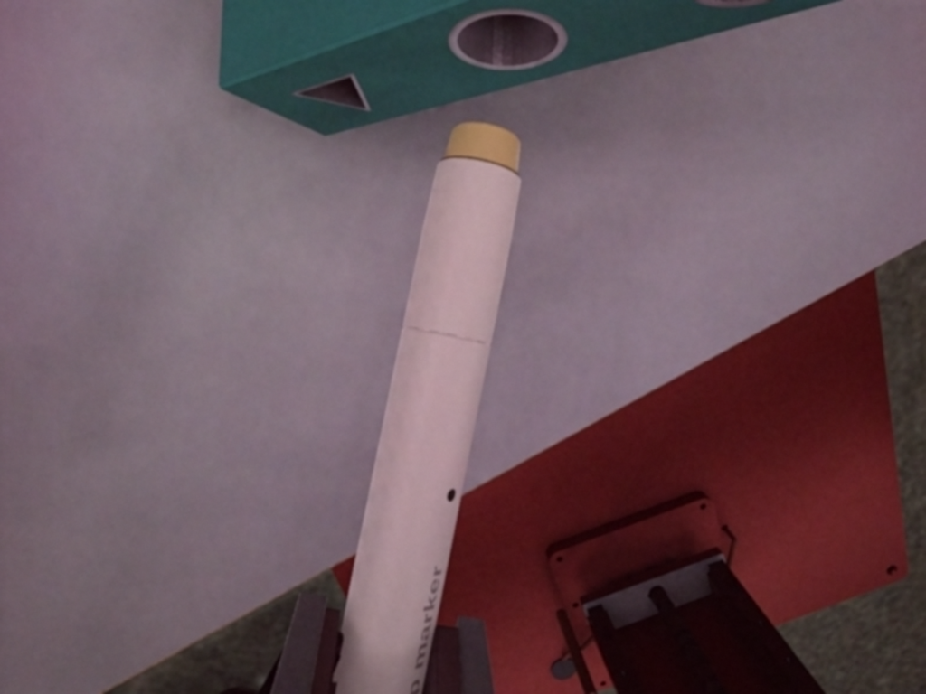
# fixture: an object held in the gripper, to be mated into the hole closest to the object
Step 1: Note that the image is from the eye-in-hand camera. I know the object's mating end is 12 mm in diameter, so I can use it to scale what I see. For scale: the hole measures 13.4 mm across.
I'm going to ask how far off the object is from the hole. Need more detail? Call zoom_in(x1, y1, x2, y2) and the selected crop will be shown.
zoom_in(140, 0, 700, 560)
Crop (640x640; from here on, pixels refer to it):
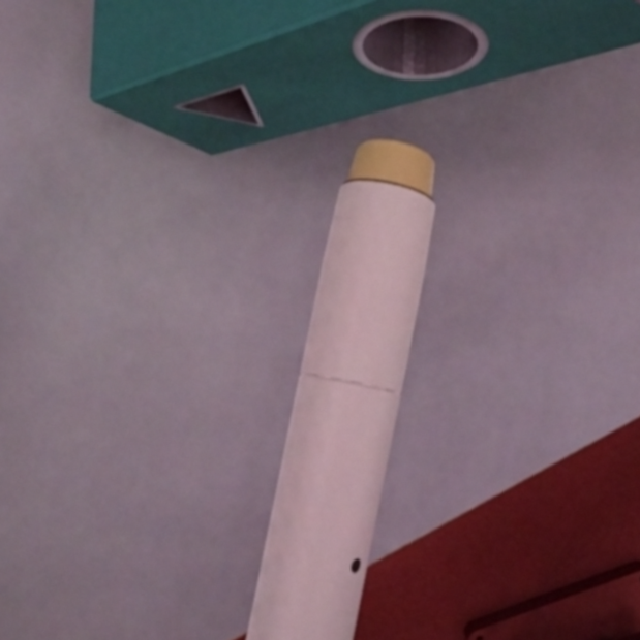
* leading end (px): (396, 153)
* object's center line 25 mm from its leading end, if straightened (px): (392, 362)
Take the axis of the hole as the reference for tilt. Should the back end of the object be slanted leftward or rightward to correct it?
It should be slanted rightward.
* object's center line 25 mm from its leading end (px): (355, 359)
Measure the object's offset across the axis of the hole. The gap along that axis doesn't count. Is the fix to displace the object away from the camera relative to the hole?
No
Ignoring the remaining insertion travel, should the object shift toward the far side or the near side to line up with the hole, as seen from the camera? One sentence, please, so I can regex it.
It should shift toward the near side.
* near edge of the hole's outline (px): (421, 16)
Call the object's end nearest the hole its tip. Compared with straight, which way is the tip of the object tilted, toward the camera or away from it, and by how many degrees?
Toward the camera, 2.1°
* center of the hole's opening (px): (419, 47)
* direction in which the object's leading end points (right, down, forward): [0.19, -0.98, 0.02]
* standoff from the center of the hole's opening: 1.1 cm
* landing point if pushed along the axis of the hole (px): (398, 60)
